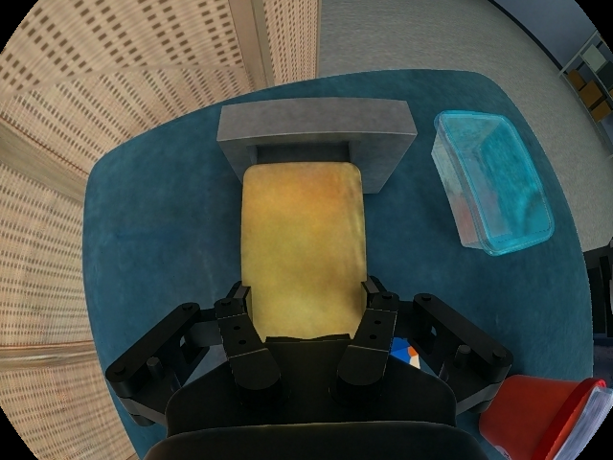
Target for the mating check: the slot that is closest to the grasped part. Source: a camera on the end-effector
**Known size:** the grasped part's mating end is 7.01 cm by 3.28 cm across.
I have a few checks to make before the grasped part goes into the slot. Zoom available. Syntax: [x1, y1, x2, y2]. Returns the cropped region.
[180, 50, 480, 350]
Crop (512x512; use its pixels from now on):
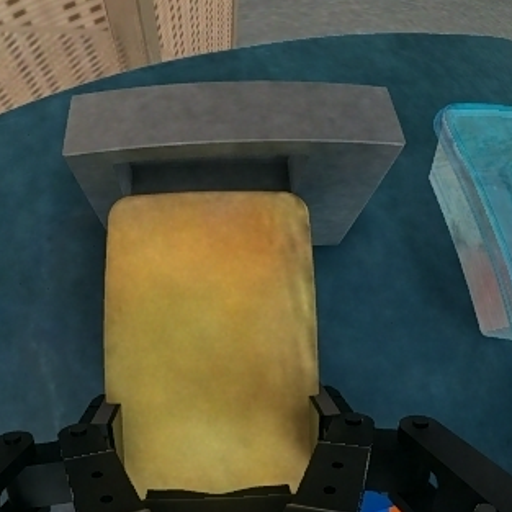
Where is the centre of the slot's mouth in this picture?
[210, 181]
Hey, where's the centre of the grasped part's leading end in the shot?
[206, 207]
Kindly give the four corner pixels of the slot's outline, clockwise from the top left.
[110, 164], [309, 154], [294, 199], [128, 207]
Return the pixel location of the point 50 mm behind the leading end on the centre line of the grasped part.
[211, 340]
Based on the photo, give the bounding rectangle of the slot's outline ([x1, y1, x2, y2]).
[110, 154, 309, 207]
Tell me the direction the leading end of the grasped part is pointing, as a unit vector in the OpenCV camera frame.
[-0.04, -0.99, 0.15]
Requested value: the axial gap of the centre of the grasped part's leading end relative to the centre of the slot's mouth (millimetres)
11.6 mm
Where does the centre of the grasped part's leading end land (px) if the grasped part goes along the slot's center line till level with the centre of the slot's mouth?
[205, 182]
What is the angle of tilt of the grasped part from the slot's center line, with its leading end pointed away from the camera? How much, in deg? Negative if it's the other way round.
-5
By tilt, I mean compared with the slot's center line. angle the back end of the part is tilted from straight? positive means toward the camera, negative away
-5°
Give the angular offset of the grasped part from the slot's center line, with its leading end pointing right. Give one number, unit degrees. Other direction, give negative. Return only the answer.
1
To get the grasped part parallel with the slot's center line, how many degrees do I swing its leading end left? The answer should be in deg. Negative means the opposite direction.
1
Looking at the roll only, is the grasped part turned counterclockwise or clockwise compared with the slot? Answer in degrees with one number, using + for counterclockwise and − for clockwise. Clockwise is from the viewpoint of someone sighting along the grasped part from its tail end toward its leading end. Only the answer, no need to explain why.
0
